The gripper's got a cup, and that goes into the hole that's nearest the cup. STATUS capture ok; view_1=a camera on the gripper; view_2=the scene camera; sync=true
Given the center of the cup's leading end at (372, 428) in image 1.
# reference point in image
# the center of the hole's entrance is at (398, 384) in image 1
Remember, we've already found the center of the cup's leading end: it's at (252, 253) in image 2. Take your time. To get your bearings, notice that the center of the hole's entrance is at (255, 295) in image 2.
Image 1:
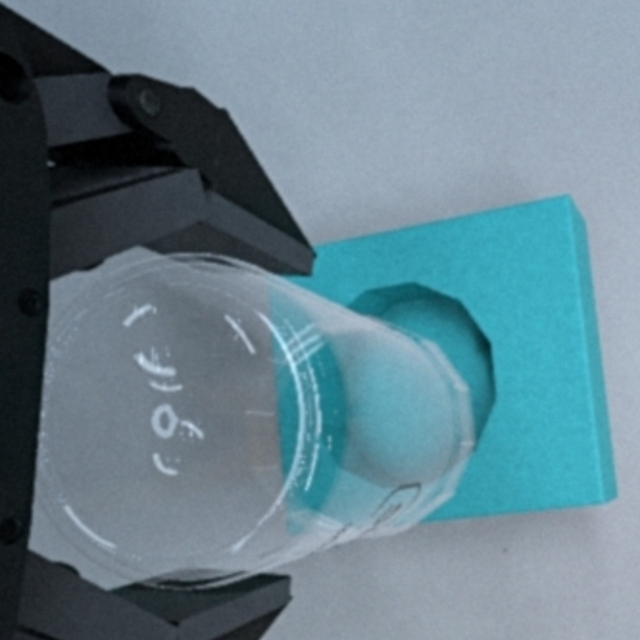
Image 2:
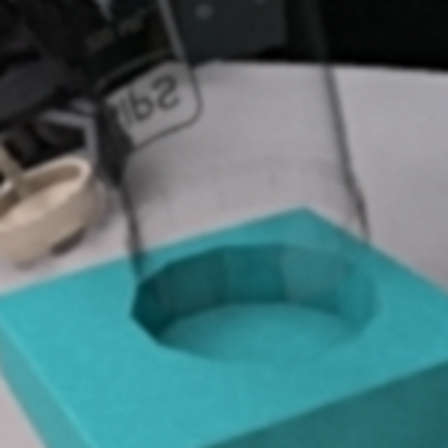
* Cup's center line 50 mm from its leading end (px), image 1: (296, 424)
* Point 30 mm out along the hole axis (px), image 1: (351, 375)
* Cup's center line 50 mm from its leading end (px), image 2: (216, 104)
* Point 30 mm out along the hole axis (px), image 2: (248, 202)
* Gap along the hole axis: 5.9 mm
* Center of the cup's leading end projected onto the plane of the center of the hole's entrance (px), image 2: (253, 270)
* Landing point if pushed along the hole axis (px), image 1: (381, 429)
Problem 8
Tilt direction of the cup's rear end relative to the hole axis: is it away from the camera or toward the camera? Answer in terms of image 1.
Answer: Toward
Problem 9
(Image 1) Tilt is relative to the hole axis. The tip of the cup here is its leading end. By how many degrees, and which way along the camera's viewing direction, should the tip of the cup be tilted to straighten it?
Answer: 7.7° toward the camera
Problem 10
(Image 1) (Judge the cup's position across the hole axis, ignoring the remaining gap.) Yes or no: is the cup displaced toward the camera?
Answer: No
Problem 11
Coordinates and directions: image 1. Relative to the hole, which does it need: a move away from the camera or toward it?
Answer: toward
